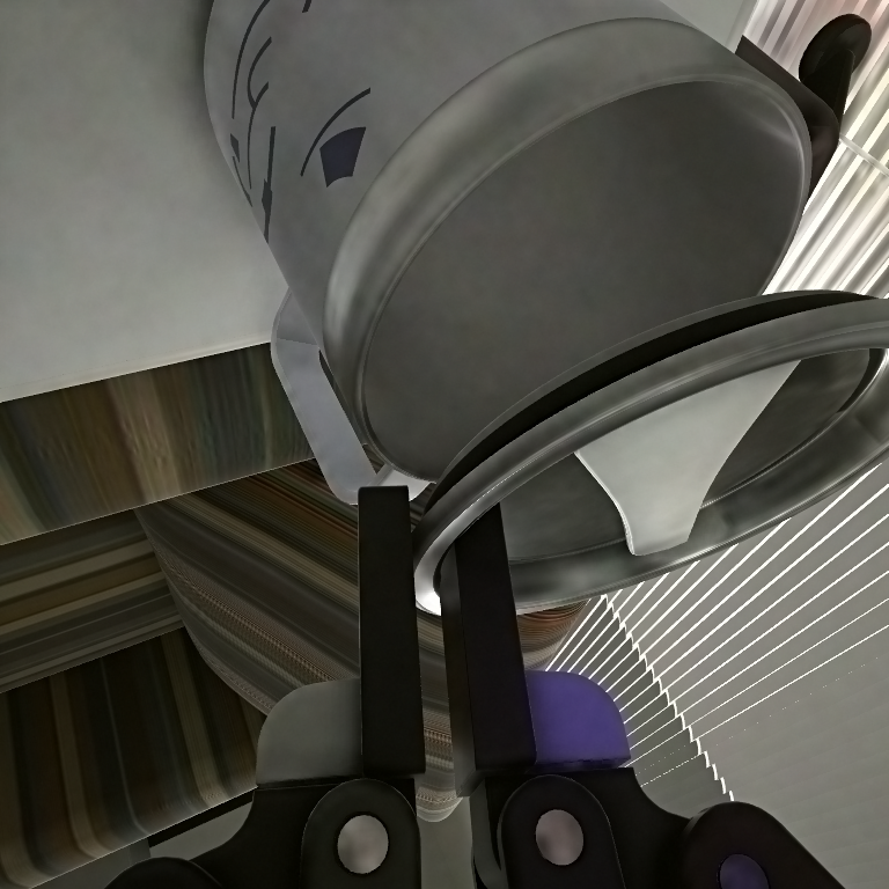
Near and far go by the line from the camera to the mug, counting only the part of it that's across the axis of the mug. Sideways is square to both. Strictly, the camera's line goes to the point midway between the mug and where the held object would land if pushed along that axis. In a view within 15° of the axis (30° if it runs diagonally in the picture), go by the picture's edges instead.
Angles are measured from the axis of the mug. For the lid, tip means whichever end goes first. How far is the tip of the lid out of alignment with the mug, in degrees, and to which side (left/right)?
10 degrees, right
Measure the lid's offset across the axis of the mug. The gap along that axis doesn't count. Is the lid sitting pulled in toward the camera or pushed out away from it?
Pushed out away from the camera, 6.1 mm.
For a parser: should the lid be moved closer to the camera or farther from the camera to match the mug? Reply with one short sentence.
It should be moved closer to the camera.
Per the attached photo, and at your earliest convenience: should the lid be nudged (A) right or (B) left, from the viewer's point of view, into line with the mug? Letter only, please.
A
